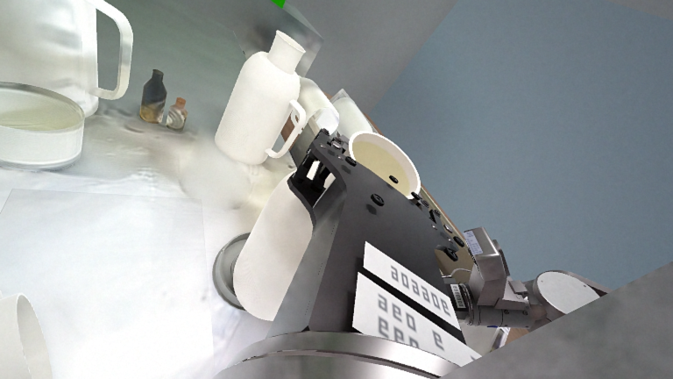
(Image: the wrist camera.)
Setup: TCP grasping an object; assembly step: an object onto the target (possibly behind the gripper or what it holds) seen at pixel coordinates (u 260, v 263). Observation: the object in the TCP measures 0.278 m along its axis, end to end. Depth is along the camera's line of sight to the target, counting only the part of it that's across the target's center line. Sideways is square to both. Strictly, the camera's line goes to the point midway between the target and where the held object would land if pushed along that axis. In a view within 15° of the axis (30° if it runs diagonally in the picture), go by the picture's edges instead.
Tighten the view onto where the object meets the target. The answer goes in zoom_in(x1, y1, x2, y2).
zoom_in(170, 99, 450, 379)
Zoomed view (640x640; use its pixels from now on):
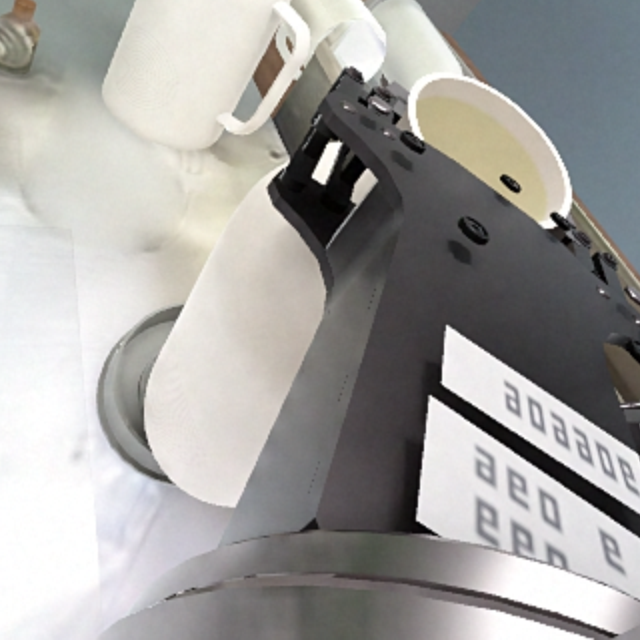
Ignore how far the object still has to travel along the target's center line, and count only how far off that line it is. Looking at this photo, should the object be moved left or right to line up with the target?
It should be moved left.
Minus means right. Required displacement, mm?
31.5 mm
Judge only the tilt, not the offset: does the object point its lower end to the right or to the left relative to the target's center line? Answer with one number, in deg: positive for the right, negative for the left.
1
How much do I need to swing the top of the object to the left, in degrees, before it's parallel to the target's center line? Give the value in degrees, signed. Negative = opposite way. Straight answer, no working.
-1
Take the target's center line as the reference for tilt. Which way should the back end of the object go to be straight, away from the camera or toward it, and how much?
Away from the camera, 13 degrees.
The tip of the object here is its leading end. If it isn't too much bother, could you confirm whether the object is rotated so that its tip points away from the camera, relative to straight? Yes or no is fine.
Yes
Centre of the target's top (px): (206, 375)
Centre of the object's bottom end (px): (246, 398)
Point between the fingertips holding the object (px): (466, 162)
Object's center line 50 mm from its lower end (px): (268, 375)
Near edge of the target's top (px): (139, 444)
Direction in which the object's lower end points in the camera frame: [-0.46, 0.55, 0.69]
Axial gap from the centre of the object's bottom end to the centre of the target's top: 16.2 mm
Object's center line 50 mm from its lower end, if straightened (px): (279, 364)
